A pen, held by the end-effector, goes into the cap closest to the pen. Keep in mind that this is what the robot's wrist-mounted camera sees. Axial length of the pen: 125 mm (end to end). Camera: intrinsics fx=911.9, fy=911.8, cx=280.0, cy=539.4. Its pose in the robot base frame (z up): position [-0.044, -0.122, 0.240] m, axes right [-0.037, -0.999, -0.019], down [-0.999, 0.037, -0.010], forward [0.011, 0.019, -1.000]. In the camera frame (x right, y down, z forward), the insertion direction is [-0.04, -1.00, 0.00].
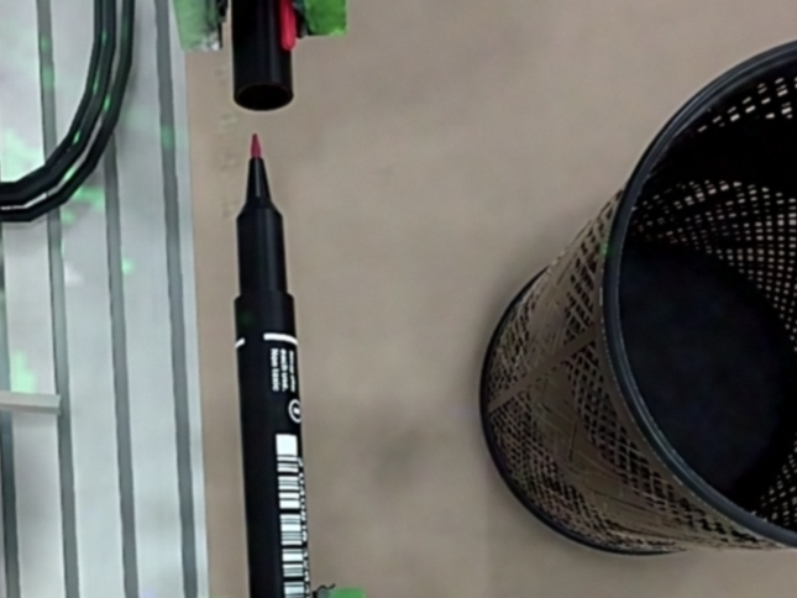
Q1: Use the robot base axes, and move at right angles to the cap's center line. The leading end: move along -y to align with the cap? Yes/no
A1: yes
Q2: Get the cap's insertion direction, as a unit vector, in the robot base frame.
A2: [1.00, 0.00, 0.01]
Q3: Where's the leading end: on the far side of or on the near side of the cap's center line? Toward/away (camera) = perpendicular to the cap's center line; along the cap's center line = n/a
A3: far side
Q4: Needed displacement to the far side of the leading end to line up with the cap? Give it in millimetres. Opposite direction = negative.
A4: -1.9
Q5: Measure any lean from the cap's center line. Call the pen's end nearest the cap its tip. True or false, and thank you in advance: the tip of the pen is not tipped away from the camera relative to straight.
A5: False
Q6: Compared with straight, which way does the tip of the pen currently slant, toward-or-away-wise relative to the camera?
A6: Away from the camera
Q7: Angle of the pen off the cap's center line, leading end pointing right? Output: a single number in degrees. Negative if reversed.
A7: -1
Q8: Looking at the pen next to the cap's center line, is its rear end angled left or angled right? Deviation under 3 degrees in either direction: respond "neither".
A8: neither
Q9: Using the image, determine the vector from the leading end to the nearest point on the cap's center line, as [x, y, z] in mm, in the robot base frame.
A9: [0.0, -1.8, 1.8]
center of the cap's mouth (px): [263, 97]
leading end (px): [254, 133]
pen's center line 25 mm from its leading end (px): [262, 268]
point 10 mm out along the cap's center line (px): [265, 153]
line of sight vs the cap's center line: 64 degrees
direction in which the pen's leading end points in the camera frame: [-0.05, -0.99, 0.09]
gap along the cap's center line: 5.6 mm
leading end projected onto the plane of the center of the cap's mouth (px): [253, 102]
